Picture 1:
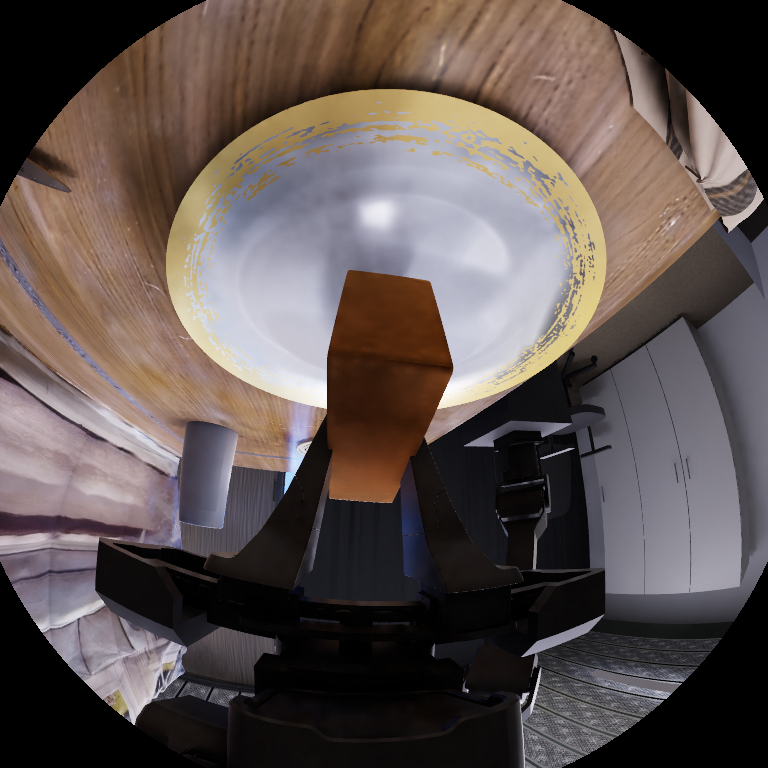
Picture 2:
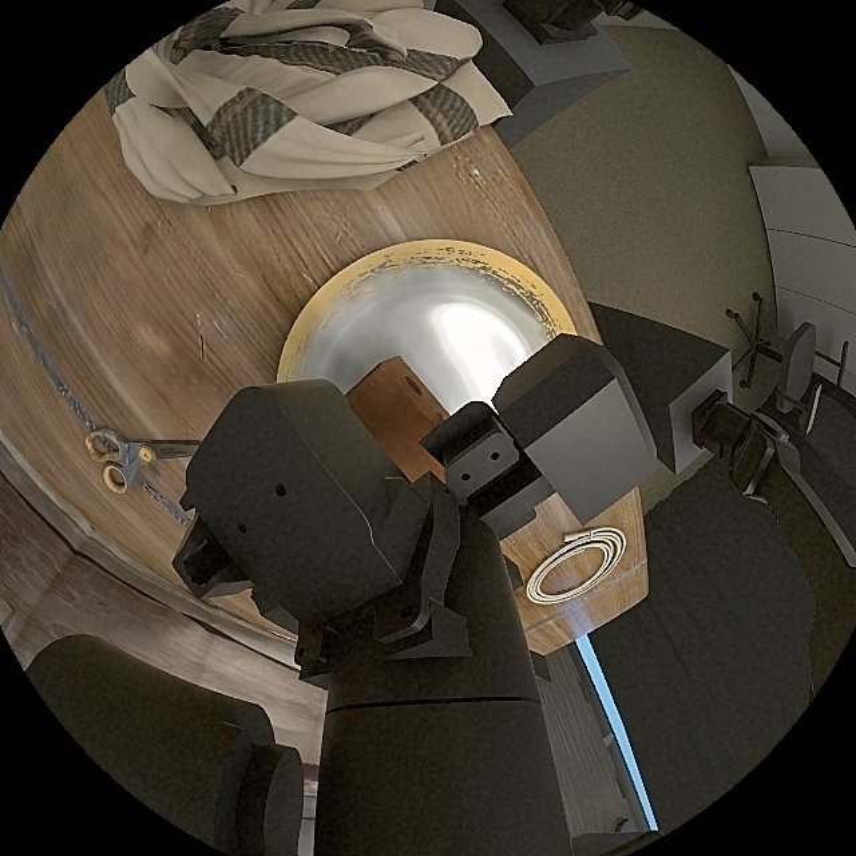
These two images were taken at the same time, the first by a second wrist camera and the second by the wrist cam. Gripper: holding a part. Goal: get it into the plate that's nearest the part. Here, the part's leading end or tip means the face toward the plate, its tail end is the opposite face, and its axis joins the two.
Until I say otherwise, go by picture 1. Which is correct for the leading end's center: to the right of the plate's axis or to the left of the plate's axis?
Left
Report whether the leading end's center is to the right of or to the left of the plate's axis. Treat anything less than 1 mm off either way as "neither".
Left
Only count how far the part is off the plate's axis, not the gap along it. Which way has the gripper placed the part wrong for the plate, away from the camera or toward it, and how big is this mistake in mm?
Toward the camera, 12.1 mm.
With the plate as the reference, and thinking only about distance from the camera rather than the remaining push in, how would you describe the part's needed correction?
Further from the camera
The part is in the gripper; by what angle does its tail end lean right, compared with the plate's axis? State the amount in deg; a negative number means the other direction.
-1
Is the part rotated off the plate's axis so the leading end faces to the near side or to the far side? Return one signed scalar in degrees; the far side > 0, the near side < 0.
18
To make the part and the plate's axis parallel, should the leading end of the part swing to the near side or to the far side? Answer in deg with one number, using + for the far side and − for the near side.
-18
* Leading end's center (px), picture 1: (374,363)
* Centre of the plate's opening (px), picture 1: (387,335)
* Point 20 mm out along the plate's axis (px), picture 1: (388,364)
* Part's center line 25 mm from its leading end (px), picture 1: (372,401)
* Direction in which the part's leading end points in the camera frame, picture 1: [0.00, -0.72, 0.69]
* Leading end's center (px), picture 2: (427,424)
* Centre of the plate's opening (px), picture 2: (440,410)
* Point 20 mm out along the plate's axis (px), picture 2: (445,422)
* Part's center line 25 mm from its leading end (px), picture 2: (423,435)
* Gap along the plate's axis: 26.0 mm
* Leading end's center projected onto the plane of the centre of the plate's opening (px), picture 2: (423,408)
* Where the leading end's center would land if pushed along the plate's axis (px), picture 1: (374,322)
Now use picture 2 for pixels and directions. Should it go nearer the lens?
No
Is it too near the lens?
Yes
